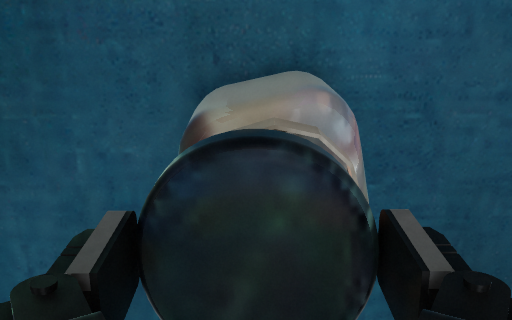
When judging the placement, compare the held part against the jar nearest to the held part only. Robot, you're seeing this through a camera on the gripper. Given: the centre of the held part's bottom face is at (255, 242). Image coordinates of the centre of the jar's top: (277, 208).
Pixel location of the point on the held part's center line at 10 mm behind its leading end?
(255, 257)

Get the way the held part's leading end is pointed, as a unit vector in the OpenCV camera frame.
[0.00, -0.28, 0.96]

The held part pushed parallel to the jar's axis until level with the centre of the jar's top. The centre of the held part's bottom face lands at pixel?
(255, 196)

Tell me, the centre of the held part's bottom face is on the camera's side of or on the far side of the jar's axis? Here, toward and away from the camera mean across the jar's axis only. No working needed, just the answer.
Camera's side

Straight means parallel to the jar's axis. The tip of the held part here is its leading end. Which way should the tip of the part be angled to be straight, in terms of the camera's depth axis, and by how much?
Toward the camera, 2°
